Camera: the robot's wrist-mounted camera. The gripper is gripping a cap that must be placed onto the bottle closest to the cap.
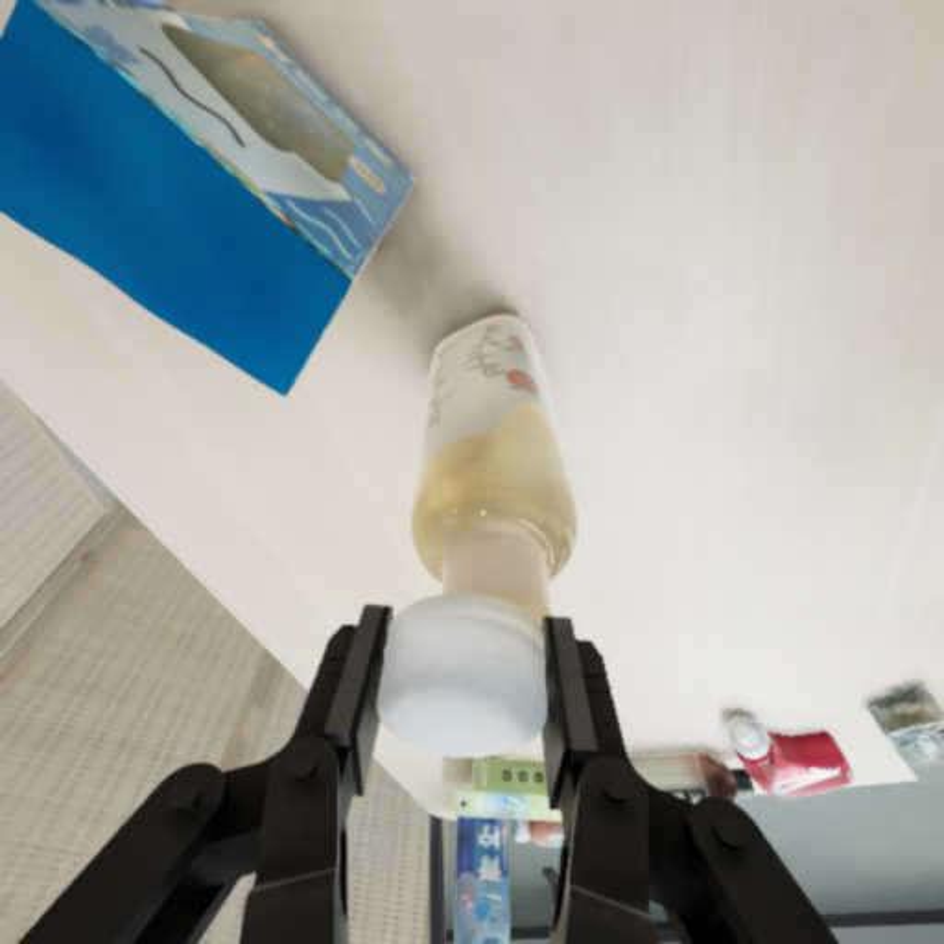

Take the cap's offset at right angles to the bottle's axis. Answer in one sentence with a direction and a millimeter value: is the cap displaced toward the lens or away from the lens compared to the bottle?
It is displaced 16.7 mm toward the lens.
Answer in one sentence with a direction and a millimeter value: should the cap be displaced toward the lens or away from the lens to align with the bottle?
It should be displaced 16.7 mm away from the lens.
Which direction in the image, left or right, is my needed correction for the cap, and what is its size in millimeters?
Right, 8.6 mm
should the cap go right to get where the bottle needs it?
yes
